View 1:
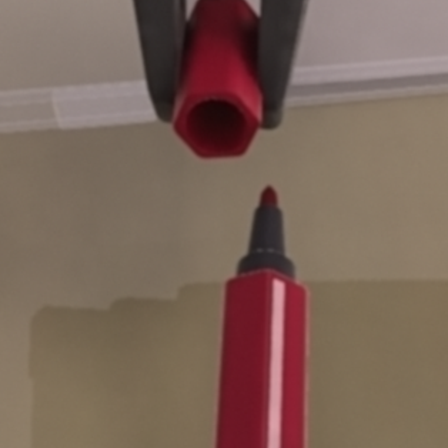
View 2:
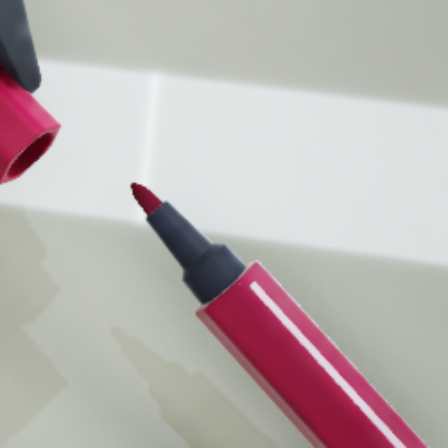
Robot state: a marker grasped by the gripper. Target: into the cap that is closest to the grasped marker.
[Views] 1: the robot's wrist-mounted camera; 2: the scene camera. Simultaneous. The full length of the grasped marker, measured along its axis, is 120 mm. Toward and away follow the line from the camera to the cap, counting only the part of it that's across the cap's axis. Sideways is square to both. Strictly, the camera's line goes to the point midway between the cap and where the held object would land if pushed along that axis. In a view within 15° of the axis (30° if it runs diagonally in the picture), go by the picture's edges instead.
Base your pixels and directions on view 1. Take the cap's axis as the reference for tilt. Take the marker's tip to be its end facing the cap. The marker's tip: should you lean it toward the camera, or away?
away
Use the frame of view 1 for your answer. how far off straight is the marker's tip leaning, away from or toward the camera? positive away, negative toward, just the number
-11°
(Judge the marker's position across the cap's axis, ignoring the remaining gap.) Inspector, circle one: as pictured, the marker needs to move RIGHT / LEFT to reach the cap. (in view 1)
Left
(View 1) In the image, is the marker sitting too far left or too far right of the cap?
Right
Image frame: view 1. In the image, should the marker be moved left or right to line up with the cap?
Left
